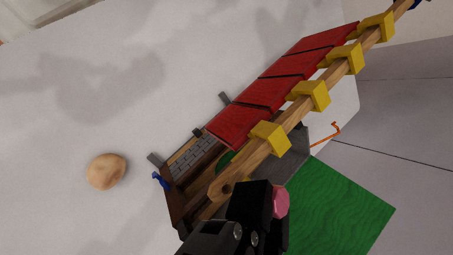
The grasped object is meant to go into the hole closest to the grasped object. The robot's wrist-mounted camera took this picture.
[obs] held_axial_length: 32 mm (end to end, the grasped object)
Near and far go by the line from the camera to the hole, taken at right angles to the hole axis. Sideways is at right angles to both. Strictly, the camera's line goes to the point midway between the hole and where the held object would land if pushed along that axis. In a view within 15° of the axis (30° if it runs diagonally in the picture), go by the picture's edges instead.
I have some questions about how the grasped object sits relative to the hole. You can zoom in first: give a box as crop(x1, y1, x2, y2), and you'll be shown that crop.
crop(170, 140, 270, 240)
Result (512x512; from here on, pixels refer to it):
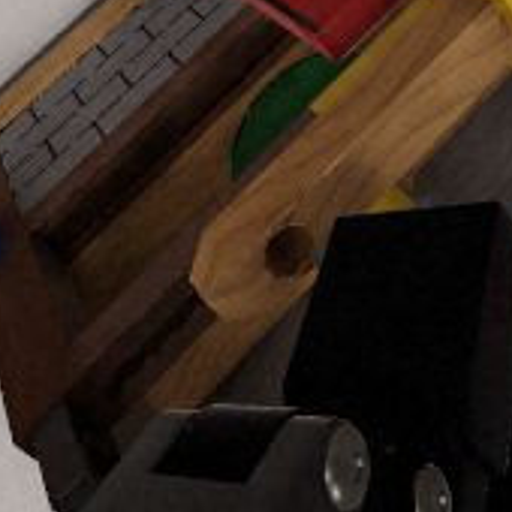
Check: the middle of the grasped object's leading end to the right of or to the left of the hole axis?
right
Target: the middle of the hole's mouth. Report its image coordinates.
(290, 250)
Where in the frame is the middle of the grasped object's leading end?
(317, 257)
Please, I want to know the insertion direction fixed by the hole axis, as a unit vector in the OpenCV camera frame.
[-0.44, -0.19, 0.88]
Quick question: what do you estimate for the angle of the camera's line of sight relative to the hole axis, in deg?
41°
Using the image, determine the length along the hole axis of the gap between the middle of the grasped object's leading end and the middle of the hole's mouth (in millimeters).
4.2 mm
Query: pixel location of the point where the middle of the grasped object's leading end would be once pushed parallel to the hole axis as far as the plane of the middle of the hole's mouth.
(300, 239)
